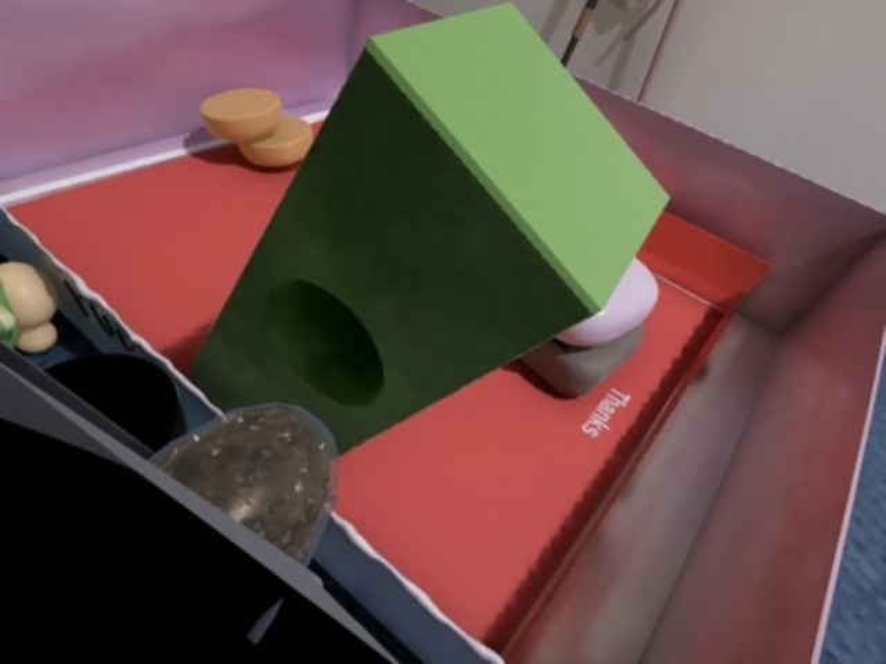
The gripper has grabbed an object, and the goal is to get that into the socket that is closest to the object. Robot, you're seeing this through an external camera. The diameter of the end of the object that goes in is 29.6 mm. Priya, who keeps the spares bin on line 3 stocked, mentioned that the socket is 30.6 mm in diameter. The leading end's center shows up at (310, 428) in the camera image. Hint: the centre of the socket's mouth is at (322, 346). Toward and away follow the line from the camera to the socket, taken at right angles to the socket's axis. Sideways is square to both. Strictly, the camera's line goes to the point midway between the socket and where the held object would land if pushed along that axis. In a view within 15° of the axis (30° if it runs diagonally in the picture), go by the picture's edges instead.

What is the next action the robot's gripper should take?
Tilt the object's tail end 3° up in the image and 5° toward the camera, pivoting on its leading end. Shift the object 10.2 mm up in the image and 3.2 mm away from the camera. Then slide it straight in.
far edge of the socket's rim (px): (296, 372)
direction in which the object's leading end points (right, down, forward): [0.52, -0.61, 0.60]
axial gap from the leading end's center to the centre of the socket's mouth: 15.3 mm
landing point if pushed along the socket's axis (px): (362, 378)
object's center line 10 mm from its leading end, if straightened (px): (269, 467)
